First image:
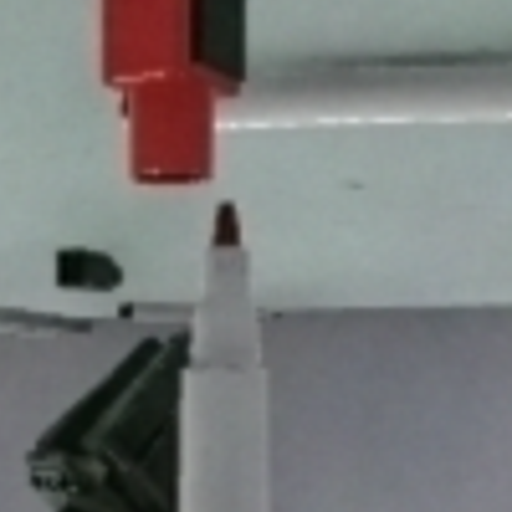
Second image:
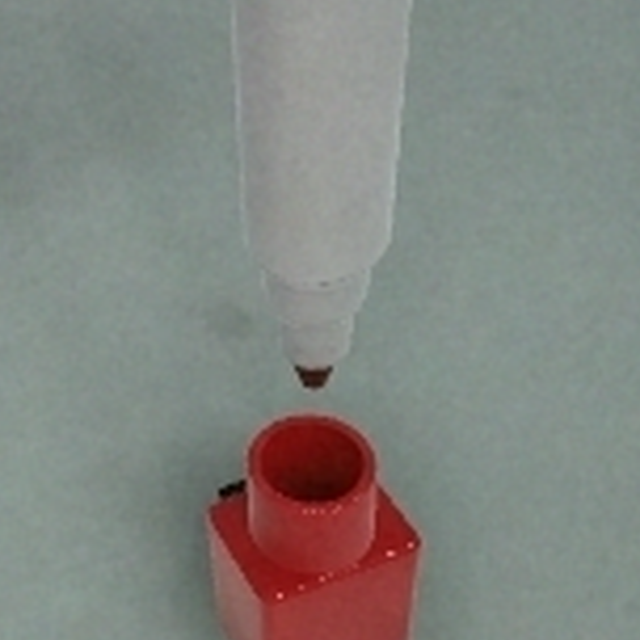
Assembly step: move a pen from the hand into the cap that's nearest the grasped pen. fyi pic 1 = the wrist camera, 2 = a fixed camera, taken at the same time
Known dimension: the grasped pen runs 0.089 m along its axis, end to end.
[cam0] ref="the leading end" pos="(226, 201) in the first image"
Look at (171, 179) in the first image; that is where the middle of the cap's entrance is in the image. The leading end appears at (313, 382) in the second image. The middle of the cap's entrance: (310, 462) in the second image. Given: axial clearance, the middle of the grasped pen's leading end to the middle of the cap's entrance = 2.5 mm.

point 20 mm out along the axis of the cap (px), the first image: (172, 364)
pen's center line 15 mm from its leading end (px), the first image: (225, 340)
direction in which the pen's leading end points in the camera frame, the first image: [0.01, -1.00, -0.07]
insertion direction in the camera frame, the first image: [-0.01, -1.00, -0.06]
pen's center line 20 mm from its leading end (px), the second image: (315, 216)
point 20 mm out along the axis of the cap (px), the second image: (310, 304)
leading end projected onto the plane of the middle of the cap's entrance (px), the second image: (313, 399)
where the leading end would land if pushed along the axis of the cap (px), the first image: (226, 178)
